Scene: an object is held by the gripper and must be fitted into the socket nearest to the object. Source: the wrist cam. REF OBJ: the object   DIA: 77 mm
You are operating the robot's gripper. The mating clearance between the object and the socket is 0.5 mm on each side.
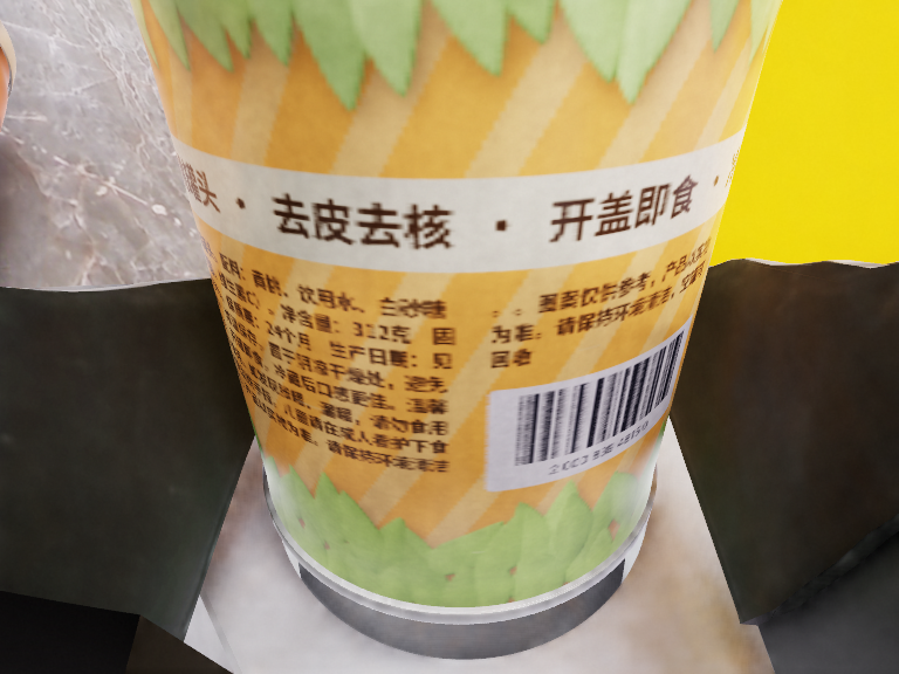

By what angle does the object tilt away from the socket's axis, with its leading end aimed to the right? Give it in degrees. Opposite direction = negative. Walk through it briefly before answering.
Leading end at x=458, y=441
50 mm back along its center line: x=456, y=207
If it were straight, that would be at x=459, y=232
The difference has a component of 3.0 px to the left
At about 6.66 px/mm, that's 3.0 / 6.66 = 0.5 mm
Its back end leans asin(0.5 / 50) = 1° that way, so its leading end points to the right
So: 1
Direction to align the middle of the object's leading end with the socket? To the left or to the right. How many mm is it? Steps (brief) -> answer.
Leading end at x=458, y=441, socket at x=460, y=458
Gap along the axis ≈ 6.7 mm
Pushed straight in, it lands at x=458, y=460
Its miss has a component of 2.3 px to the left
Scale that way ≈ 4.66 px/mm
Offset = 2.3 / 4.66 = 0.5 mm
So: 0.5 mm right
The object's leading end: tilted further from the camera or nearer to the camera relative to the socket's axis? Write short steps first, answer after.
Leading end at x=458, y=441
50 mm back along its center line: x=456, y=207
If it were straight, that would be at x=459, y=232
The difference has a component of 29.0 px further from the camera
At about 3.48 px/mm, that's 29.0 / 3.48 = 8.3 mm
Its back end leans asin(8.3 / 50) = 10° that way, so its leading end points nearer to the camera
So: Nearer
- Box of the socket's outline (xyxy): [275, 335, 648, 658]
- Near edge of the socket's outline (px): x=460, y=659
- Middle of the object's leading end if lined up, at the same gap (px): x=461, y=439
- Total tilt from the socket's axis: 10°
